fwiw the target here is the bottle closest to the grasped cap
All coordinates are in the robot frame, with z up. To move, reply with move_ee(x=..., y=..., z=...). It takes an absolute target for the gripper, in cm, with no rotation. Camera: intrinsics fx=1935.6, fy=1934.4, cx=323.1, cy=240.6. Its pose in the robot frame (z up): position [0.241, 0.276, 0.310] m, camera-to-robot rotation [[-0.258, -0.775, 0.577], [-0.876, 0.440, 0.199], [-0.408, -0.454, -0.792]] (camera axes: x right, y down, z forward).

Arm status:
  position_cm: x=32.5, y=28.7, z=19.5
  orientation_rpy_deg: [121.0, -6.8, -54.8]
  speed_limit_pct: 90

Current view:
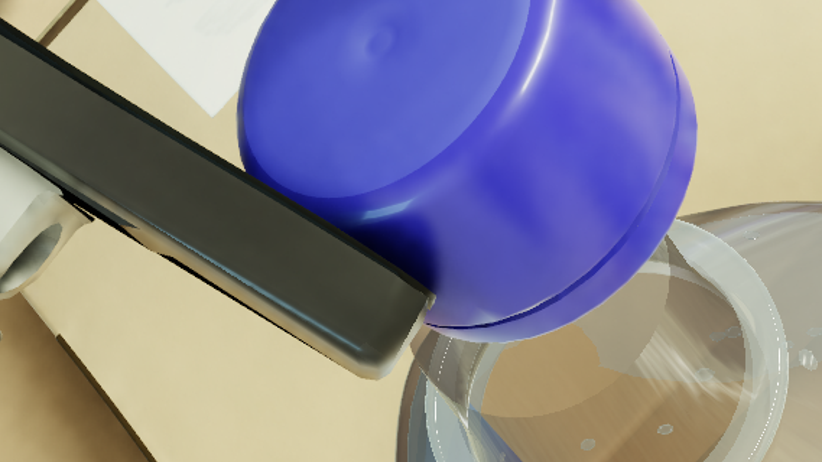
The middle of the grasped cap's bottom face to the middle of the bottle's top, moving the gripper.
move_ee(x=32.1, y=29.1, z=18.8)
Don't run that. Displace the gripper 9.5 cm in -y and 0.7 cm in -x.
move_ee(x=31.8, y=19.2, z=19.5)
